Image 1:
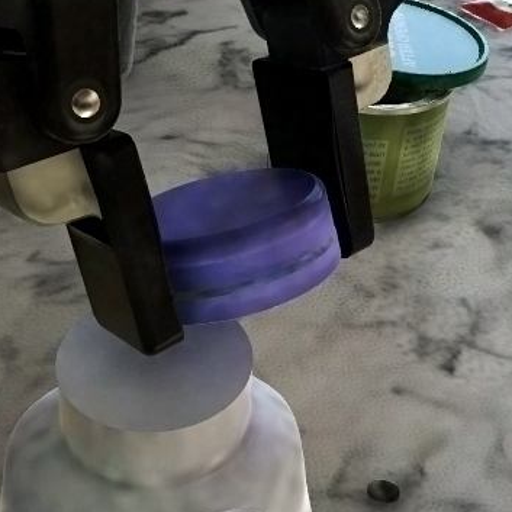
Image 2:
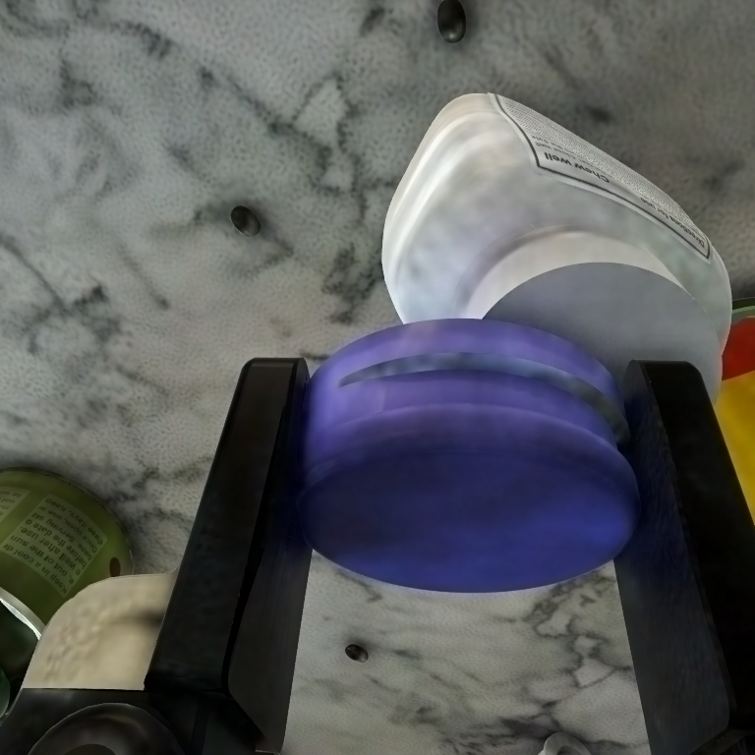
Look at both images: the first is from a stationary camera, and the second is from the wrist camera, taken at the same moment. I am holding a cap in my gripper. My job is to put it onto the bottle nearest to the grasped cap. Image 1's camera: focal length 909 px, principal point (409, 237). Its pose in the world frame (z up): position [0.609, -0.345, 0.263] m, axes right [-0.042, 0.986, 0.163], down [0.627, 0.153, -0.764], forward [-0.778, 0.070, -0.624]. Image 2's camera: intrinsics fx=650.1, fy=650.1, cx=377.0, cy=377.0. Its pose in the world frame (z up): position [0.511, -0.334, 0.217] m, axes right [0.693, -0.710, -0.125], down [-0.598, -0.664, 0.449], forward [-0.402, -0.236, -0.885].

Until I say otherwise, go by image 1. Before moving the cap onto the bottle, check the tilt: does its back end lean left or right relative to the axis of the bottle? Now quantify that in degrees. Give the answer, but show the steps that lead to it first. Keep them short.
Leading end at (237, 275)
10 mm back along its center line: (224, 227)
If it were straight, that would be at (240, 235)
The difference has a component of 15.3 px left
At about 5.56 px/mm, that's 15.3 / 5.56 = 2.8 mm
Its back end leans asin(2.8 / 10) = 16° that way, so its leading end points right
Answer: 16° left

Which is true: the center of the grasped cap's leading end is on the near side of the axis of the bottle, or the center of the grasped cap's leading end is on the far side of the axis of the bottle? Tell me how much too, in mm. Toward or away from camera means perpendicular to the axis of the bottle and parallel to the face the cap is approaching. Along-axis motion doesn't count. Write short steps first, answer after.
Image 1: leading end at (237, 275), bottle at (156, 356)
Image 2: leading end at (458, 423), bottle at (586, 386)
Let g be the gap along the axis, d the offset away from image 1's camera, and s the offset to the right in image 1
s ≈ 14.4 mm
In image 1 it looks 14.3 mm out along the axis: 0.68 g + 0.73 d - 0.04 s = 14.3
In image 2 it looks -15.9 mm across the axis (right is positive): -0.84 d - 0.55 s = -15.9
Solving: g = 11.7 mm, d = 9.5 mm
Answer: 9.5 mm to the far side

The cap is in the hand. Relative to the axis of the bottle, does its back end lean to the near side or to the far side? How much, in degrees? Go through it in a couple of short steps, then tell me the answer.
If it were straight, the cap would be seen about 48° from end-on
It's seen about 69° from end-on
Its back end leans 69 - 48 = 21° to the far side, so its leading end points to the near side
Answer: 21° to the far side
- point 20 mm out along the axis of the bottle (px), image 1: (155, 276)
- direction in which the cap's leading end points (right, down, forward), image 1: [0.17, 0.91, 0.37]
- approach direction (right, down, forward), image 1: [-0.16, 0.76, 0.62]
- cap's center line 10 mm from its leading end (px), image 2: (459, 495)
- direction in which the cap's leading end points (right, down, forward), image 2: [0.07, -0.80, 0.60]
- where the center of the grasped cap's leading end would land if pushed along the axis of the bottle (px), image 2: (460, 381)
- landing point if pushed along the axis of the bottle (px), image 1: (235, 319)

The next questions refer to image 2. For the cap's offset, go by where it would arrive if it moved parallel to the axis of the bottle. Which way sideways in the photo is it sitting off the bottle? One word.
left

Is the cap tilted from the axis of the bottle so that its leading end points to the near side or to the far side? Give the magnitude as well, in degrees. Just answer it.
26° to the near side
